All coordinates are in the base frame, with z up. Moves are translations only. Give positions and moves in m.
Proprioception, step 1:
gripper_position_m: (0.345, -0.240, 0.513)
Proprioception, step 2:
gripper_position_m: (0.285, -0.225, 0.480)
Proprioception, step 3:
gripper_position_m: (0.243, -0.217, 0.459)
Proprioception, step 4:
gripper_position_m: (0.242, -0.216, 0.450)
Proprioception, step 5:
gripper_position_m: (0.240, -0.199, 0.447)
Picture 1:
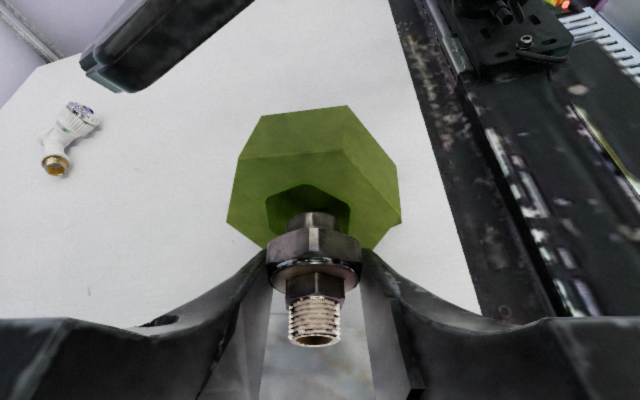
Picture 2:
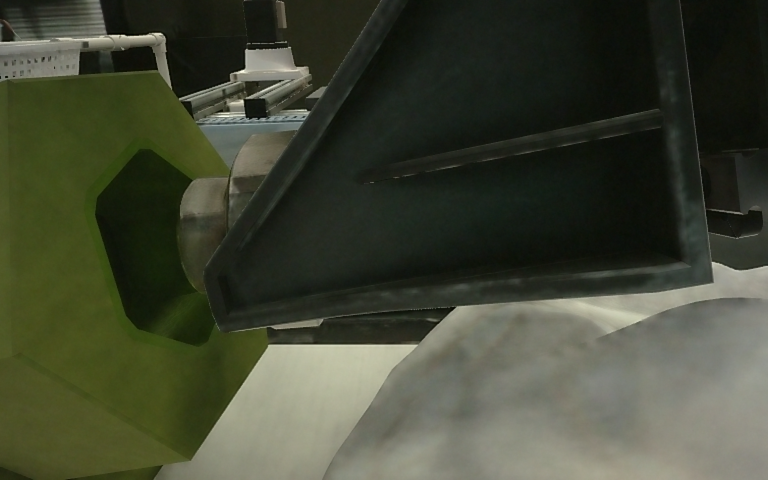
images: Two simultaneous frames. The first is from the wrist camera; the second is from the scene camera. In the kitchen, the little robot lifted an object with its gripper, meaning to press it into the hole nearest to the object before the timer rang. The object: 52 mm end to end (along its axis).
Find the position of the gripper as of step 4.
(0.242, -0.216, 0.450)
